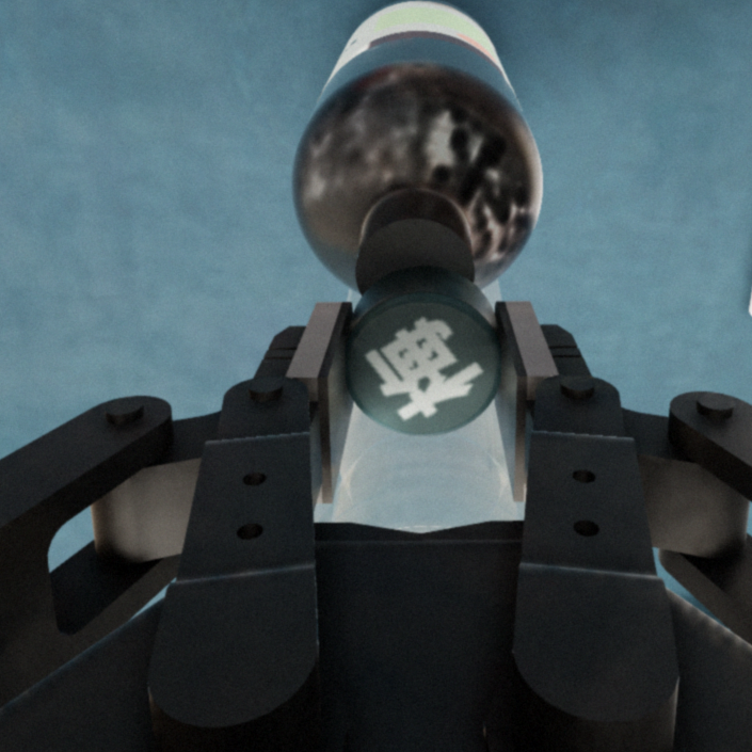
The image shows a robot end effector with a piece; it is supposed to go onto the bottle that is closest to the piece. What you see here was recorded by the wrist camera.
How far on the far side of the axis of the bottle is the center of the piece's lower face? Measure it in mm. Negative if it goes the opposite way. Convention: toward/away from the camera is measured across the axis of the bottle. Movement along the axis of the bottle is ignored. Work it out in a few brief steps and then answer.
Leading end at (423, 334), bottle at (415, 273)
Gap along the axis ≈ 4.3 mm
Pushed straight on, it lands at (423, 323)
Its miss has a component of 49.6 px away from the camera
Scale that way ≈ 4.33 px/mm
Offset = 49.6 / 4.33 = 11.5 mm
So: 11.5
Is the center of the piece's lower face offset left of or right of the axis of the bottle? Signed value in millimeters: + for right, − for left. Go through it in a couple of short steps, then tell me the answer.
Leading end at (423, 334), bottle at (415, 273)
Gap along the axis ≈ 4.3 mm
Pushed straight on, it lands at (423, 323)
Its miss has a component of 8.9 px right
Scale that way ≈ 4.9 px/mm
Offset = 8.9 / 4.9 = 1.8 mm
So: 1.8
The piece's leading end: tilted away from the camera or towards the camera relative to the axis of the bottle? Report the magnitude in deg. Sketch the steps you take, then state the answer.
If it were straight, the piece would be seen about 31° from end-on
It's seen about 26° from end-on
Its tail end leans 31 - 26 = 5° towards the camera, so its leading end points away from the camera
So: Away, 5 deg
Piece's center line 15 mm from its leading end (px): (423, 369)
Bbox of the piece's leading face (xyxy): [350, 265, 497, 399]
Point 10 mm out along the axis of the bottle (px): (414, 297)
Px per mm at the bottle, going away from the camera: 4.5
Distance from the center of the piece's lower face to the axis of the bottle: 11.6 mm
